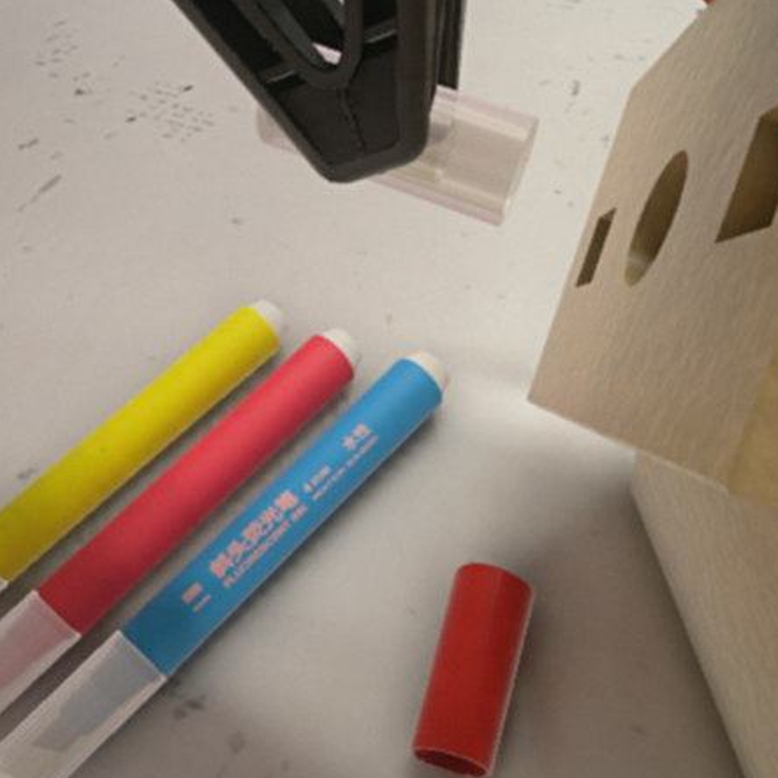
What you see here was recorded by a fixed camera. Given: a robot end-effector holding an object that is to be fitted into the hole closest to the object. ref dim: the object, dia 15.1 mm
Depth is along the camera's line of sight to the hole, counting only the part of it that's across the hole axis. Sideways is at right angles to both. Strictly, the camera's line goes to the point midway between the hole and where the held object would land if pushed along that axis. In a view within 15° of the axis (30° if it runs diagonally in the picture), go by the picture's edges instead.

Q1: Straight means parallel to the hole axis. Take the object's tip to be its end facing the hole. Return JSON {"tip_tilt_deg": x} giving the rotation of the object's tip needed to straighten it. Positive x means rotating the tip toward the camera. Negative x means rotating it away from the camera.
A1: {"tip_tilt_deg": -9}

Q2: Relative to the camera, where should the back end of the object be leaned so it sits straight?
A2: Toward the camera
